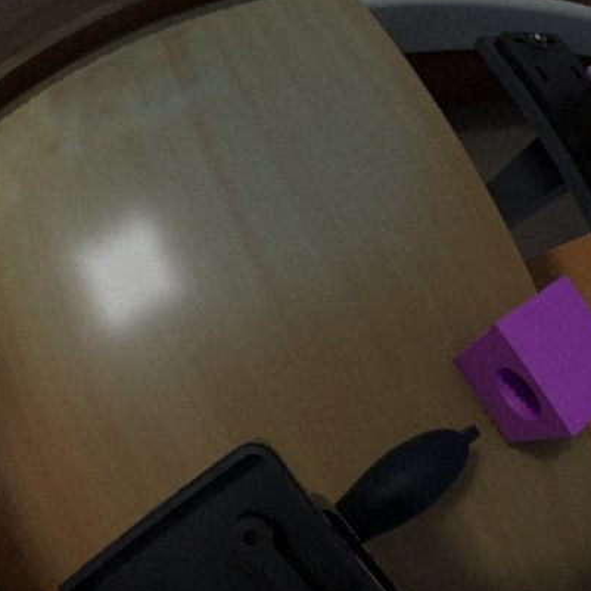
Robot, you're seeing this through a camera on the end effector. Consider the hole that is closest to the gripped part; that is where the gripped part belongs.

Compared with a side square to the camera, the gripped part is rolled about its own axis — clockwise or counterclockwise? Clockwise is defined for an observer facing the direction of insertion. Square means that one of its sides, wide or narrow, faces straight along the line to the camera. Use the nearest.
Clockwise
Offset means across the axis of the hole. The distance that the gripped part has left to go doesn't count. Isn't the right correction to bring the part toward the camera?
No
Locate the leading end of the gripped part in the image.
(476, 428)
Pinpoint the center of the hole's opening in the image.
(517, 395)
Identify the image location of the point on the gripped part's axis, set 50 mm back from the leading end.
(379, 502)
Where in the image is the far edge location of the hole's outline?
(507, 403)
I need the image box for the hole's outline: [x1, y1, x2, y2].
[495, 367, 541, 421]
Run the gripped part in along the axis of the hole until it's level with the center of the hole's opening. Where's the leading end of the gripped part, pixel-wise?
(521, 392)
